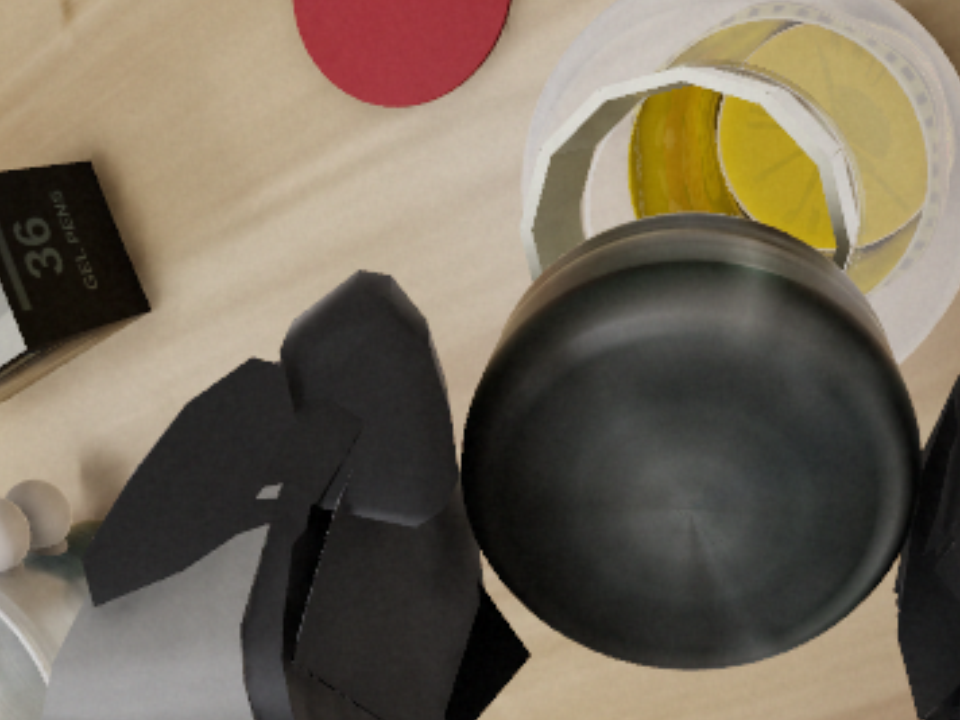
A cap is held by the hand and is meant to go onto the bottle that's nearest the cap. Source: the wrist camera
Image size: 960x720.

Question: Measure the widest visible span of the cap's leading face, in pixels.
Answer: 404
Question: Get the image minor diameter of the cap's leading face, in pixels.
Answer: 360
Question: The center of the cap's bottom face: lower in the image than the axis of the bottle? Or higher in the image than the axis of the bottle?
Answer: lower
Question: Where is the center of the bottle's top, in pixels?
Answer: [678, 238]
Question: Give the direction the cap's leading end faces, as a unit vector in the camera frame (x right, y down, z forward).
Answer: [0.07, -0.22, 0.97]
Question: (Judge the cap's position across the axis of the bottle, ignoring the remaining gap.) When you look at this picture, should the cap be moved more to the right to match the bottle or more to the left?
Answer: left
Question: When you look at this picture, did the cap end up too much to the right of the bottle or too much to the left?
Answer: right
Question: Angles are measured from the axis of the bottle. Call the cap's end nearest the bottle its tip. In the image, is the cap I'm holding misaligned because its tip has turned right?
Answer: No
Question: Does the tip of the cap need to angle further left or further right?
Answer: Further right
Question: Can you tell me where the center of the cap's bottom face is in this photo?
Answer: [693, 406]
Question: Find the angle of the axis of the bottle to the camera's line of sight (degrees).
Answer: 16
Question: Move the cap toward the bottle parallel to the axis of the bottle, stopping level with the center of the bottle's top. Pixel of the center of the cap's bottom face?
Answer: [704, 390]
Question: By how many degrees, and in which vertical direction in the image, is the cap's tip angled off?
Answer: 8° up
